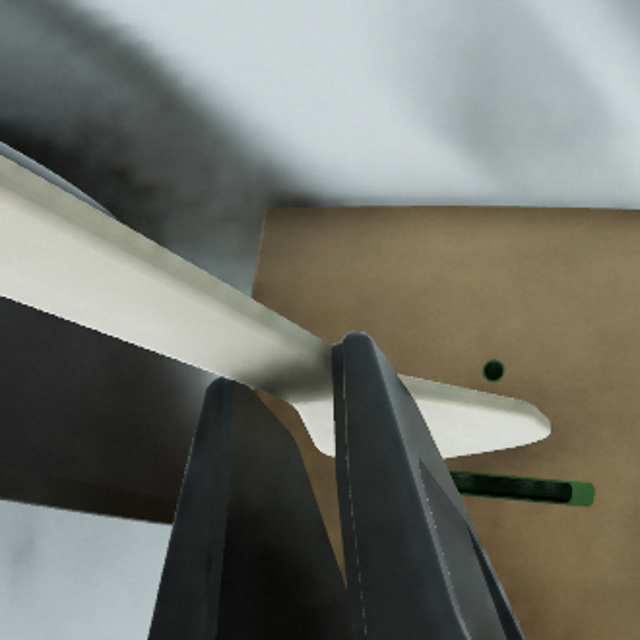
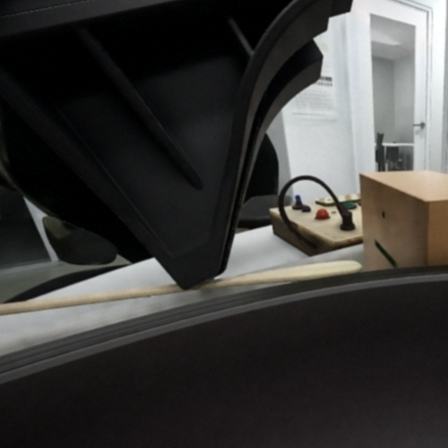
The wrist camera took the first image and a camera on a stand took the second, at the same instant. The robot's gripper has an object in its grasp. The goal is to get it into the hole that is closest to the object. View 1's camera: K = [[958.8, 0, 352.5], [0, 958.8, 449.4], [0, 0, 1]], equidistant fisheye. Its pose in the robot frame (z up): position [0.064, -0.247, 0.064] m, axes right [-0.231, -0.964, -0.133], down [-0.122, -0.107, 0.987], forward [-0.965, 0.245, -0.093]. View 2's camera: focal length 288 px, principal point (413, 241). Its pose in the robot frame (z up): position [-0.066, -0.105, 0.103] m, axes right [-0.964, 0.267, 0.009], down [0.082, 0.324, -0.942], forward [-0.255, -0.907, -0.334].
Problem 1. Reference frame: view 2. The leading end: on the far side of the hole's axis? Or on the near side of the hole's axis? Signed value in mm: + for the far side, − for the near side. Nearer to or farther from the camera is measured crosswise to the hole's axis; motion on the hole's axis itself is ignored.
1
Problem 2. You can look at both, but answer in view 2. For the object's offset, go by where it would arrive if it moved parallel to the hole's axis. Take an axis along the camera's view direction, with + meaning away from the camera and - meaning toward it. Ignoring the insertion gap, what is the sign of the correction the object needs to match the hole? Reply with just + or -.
-
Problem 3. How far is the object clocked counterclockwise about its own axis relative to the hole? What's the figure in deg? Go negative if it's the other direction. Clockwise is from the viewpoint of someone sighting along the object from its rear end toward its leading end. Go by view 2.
13
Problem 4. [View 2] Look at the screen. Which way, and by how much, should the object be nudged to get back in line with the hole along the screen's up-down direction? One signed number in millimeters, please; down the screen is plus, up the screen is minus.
-4 mm
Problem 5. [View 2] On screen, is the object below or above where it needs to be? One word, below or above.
below
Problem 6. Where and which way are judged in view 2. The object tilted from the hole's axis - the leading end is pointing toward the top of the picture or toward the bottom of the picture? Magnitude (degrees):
Down, 2°
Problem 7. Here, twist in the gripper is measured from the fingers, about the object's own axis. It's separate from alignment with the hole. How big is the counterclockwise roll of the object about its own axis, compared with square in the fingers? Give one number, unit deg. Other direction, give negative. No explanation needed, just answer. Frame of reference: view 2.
-7
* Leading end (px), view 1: (464, 448)
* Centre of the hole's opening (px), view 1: (481, 485)
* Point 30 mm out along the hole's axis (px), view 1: (429, 461)
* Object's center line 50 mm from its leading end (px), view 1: (345, 391)
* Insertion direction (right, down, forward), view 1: [0.35, 0.13, 0.93]
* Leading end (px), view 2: (359, 265)
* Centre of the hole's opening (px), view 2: (384, 253)
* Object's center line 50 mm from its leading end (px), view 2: (234, 280)
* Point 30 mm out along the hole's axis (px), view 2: (318, 262)
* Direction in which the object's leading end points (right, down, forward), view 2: [0.93, -0.09, 0.37]
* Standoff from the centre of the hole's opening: 12 mm
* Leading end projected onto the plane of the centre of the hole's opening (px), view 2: (385, 261)
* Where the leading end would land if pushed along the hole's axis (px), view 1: (483, 458)
